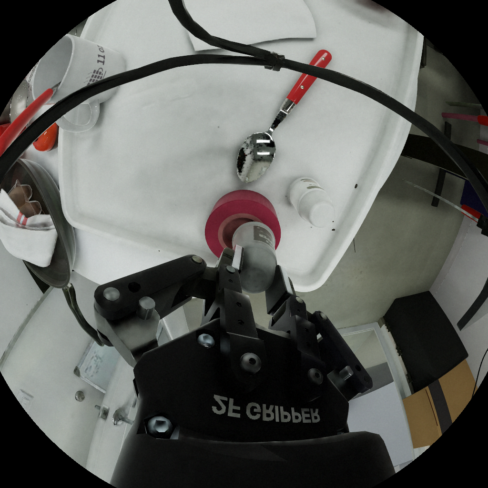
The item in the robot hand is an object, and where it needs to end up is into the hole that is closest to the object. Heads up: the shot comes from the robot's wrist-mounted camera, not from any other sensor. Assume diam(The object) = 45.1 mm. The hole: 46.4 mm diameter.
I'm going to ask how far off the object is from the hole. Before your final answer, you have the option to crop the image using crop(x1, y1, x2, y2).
crop(160, 200, 310, 350)
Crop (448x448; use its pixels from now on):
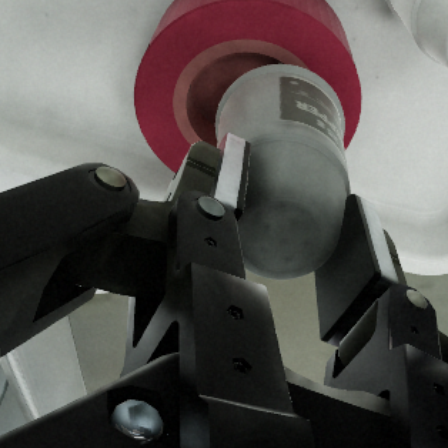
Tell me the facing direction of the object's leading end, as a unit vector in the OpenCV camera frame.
[0.04, -0.38, 0.93]
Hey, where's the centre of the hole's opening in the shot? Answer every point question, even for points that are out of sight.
[247, 108]
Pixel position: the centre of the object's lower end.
[280, 125]
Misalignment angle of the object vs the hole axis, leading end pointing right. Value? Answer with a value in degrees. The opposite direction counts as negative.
1
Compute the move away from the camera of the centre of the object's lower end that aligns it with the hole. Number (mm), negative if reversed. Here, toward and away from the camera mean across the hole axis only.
2.9
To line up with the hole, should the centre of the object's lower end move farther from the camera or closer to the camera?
farther
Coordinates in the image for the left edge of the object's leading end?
[215, 123]
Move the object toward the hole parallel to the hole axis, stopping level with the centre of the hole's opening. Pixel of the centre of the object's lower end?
[279, 102]
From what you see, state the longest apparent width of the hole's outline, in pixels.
122 px
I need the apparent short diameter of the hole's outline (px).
106 px
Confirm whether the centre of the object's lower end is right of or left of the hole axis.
right
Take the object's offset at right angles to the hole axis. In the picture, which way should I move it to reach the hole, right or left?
left
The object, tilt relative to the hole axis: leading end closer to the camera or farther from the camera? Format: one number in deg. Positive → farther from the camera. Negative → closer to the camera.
10
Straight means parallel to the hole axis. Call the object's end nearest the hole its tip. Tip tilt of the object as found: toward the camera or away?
As found, the tip is tilted 10° away from the camera.
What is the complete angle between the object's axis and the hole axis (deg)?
10°
